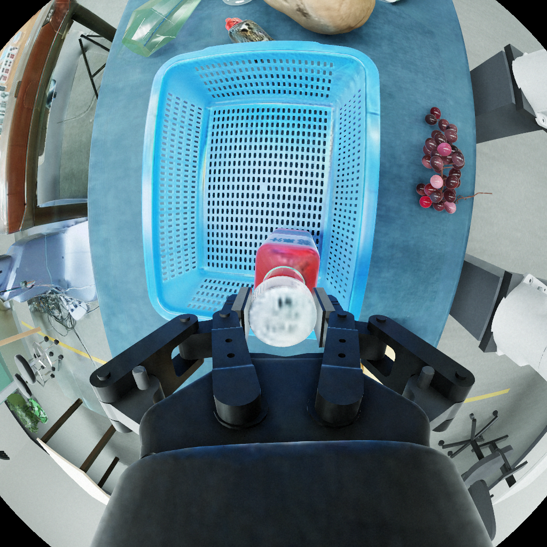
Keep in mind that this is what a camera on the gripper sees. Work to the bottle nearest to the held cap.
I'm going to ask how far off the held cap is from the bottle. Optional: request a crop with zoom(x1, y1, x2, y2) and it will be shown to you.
zoom(210, 210, 340, 340)
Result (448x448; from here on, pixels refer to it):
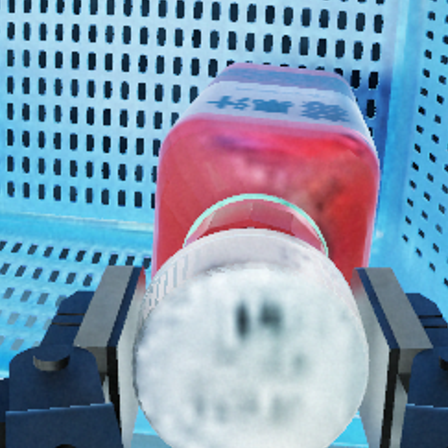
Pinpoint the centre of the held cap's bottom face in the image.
(248, 334)
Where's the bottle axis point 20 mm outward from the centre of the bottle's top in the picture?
(240, 335)
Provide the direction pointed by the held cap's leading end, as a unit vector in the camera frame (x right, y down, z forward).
[0.01, -0.29, 0.96]
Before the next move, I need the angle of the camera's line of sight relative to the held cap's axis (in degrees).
24.9
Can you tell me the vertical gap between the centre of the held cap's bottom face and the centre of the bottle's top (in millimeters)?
28.6
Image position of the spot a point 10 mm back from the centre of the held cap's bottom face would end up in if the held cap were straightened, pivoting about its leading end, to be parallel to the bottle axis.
(243, 358)
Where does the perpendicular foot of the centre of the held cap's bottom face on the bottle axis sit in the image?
(236, 355)
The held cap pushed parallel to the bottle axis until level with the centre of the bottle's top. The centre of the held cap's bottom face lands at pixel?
(258, 277)
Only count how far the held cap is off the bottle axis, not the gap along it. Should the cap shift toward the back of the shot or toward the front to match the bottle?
Toward the back
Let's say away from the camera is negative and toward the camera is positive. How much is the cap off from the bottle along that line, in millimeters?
+4.6 mm
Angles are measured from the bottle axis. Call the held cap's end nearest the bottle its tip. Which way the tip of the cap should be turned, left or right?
It should be turned to the right.
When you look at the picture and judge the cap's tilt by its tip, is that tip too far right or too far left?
The tip is too far left.
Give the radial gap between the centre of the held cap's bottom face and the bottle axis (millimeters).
4.8
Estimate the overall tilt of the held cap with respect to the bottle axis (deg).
5.9
